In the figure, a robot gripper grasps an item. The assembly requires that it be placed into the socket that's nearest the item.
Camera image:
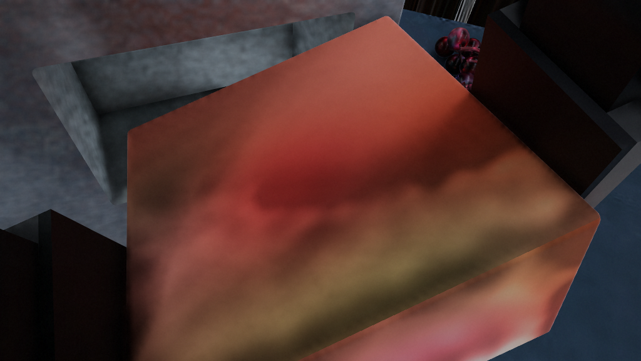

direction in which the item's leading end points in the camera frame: [-0.31, -0.66, 0.68]
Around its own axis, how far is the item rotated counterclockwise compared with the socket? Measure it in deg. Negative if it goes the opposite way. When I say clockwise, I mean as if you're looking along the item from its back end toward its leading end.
17
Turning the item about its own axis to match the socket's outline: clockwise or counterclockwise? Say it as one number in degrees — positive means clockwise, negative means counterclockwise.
17
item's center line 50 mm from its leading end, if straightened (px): (395, 334)
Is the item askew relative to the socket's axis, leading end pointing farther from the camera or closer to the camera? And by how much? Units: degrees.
farther, 11°
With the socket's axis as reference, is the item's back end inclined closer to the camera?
yes
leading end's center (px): (286, 133)
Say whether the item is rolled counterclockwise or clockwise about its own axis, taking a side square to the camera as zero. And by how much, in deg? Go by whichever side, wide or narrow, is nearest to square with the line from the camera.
counterclockwise, 1°
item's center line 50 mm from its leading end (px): (372, 328)
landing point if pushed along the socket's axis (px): (277, 116)
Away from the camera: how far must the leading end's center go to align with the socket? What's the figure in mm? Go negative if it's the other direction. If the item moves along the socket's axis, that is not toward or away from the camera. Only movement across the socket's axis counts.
-7.2
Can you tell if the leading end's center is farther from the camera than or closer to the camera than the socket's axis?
farther
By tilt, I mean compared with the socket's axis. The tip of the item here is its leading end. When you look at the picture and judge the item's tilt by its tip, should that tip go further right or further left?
The tip should go further left.
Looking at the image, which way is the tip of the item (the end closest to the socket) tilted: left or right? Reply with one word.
right
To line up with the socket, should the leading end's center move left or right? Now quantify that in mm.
left, 10.8 mm
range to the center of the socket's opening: 9.3 cm
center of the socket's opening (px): (225, 115)
